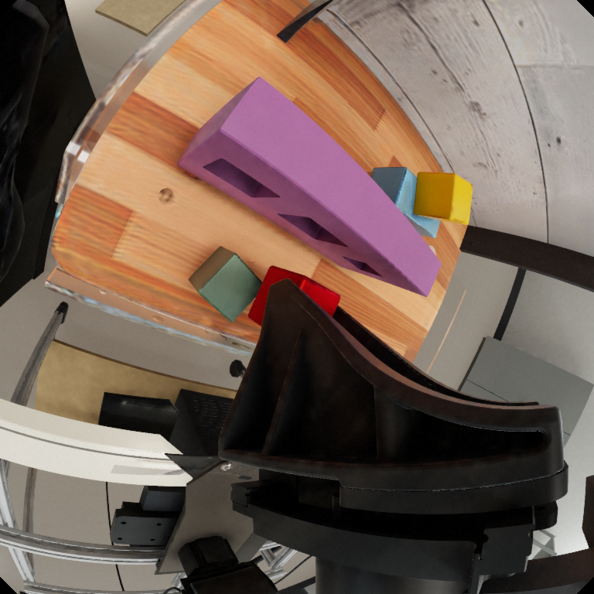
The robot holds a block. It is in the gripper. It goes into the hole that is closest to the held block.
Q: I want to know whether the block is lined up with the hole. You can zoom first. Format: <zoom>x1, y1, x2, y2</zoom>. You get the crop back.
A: <zoom>230, 180, 420, 370</zoom>
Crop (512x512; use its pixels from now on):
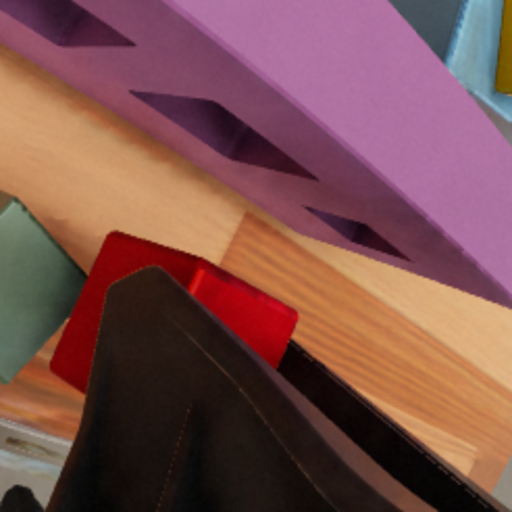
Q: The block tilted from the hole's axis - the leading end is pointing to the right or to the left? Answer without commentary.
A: Left
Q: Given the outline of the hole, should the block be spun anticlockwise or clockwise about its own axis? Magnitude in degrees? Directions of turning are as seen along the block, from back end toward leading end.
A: 3° anticlockwise
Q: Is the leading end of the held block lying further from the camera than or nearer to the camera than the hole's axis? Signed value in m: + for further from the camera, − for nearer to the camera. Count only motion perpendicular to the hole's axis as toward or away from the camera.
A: -0.0061
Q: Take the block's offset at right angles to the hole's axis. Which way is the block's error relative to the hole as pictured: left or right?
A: Right
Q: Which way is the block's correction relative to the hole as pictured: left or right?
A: Left
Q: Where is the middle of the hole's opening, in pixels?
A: [222, 133]
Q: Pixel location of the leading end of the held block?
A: [205, 269]
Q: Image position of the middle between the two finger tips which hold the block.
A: [191, 302]
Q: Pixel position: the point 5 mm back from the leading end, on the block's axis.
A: [194, 293]
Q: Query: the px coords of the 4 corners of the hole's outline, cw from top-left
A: [125, 89], [214, 100], [322, 182], [227, 159]
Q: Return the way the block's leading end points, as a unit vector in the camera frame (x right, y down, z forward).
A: [0.41, -0.91, 0.02]
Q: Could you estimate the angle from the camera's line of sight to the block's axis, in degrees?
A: 85
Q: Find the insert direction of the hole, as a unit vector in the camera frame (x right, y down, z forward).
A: [0.45, -0.89, -0.03]
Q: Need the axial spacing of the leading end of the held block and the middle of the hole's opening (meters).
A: 0.0259
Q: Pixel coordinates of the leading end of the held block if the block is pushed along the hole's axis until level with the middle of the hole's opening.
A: [266, 149]
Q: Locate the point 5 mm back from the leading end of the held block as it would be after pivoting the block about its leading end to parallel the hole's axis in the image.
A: [193, 292]
